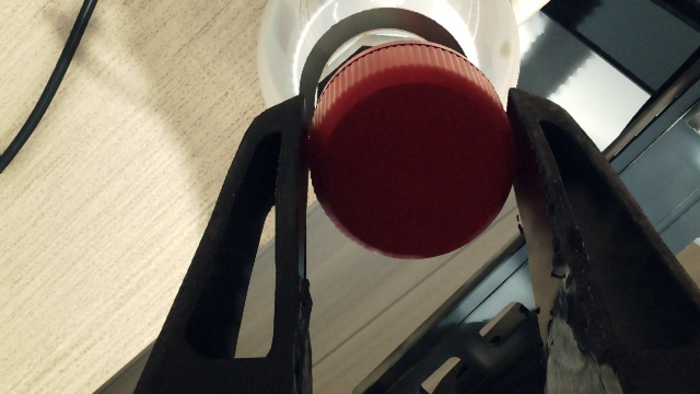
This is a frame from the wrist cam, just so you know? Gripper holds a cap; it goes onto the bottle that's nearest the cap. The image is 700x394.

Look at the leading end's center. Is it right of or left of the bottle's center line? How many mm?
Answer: right, 3 mm
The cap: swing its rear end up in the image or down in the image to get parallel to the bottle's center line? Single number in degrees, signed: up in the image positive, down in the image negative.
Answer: 3
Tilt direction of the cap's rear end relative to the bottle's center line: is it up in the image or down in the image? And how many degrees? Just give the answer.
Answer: down, 3°
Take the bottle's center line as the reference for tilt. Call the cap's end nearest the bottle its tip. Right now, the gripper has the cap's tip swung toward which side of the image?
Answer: Left
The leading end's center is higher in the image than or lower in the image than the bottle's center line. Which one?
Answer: lower
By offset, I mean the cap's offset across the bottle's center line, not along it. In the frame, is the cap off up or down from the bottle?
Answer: down
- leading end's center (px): (407, 134)
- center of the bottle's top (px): (386, 118)
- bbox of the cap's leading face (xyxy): [312, 40, 502, 220]
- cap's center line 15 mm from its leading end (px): (413, 167)
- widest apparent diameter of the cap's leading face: 191 px
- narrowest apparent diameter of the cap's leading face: 180 px
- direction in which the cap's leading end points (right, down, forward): [0.01, -0.39, 0.92]
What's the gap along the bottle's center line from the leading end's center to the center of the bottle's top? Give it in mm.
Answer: Unclear when looking along the axis: about 1 to 16 mm. A side view would help.
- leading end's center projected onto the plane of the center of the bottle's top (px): (406, 124)
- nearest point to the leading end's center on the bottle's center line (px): (385, 127)
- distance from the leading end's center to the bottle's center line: 4 mm
